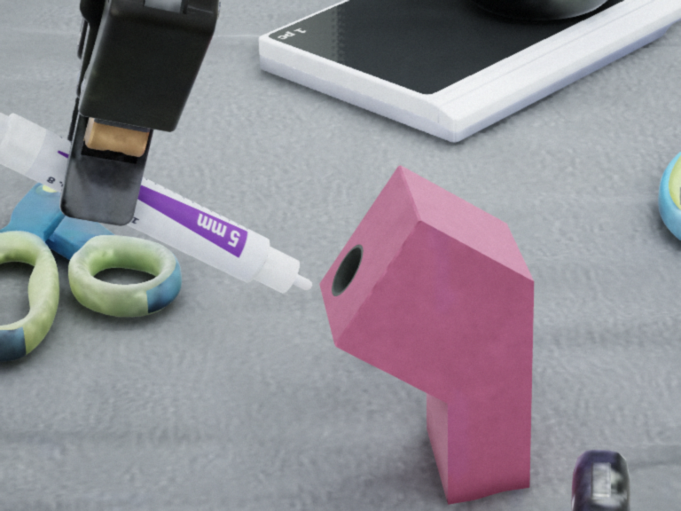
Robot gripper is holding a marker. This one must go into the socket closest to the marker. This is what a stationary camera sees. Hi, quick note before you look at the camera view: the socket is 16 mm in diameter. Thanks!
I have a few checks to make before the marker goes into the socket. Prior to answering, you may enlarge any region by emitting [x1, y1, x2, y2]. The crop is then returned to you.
[140, 170, 400, 430]
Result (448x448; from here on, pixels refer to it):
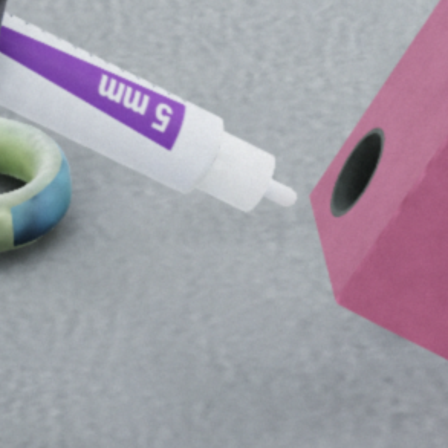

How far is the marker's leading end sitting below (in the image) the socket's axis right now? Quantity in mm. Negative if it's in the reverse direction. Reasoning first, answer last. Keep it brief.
Leading end at [295, 201], socket at [357, 172]
Gap along the axis ≈ 8.0 mm
Pushed straight in, it lands at [332, 220]
Its miss has a component of 54.1 px toward the bottom of the picture
Scale that way ≈ 5.51 px/mm
Offset = 54.1 / 5.51 = 9.8 mm
Answer: 9.8

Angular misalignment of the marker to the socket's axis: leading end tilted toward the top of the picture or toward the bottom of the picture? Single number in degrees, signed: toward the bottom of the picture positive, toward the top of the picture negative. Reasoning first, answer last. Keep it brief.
Leading end at [295, 201]
50 mm back along its center line: [53, 83]
If it were straight, that would be at [55, 77]
The difference has a component of 6.1 px toward the bottom of the picture
At about 5.69 px/mm, that's 6.1 / 5.69 = 1.1 mm
Its tail end leans asin(1.1 / 50) = 1° that way, so its leading end points toward the top of the picture
Answer: -1

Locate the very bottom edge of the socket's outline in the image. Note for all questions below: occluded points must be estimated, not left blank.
[337, 211]

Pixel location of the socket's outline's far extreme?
[344, 166]

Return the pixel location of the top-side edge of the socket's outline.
[377, 133]

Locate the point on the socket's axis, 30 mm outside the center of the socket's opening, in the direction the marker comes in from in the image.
[216, 98]

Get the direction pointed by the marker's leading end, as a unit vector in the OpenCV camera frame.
[0.84, 0.42, 0.33]
